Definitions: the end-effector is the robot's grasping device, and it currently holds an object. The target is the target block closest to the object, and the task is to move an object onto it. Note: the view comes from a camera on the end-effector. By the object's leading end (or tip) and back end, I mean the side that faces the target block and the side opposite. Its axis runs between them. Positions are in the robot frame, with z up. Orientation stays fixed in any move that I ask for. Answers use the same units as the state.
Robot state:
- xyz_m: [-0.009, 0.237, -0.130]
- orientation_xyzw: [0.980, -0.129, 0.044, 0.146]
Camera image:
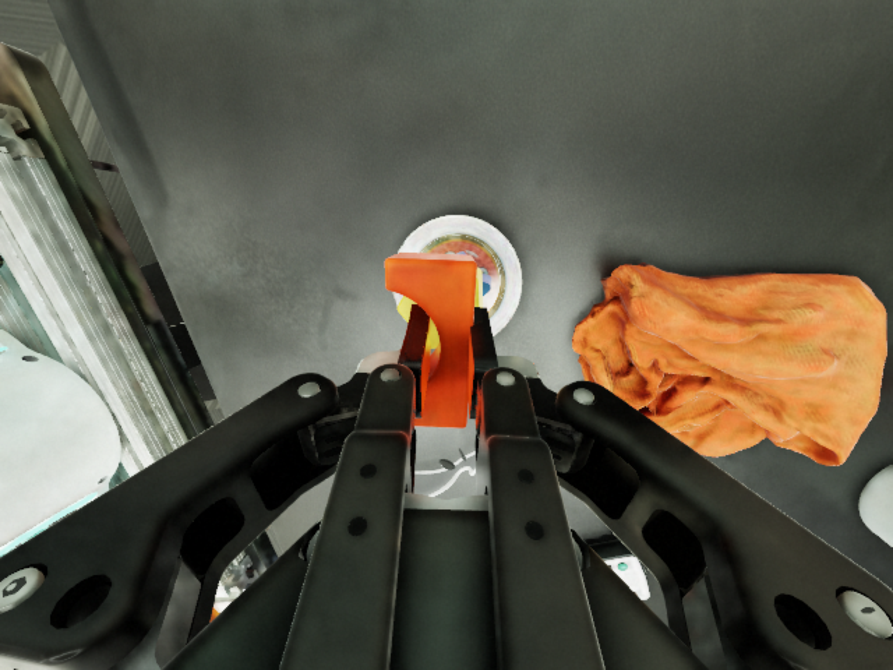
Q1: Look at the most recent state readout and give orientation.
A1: [0.980, -0.129, 0.044, 0.146]
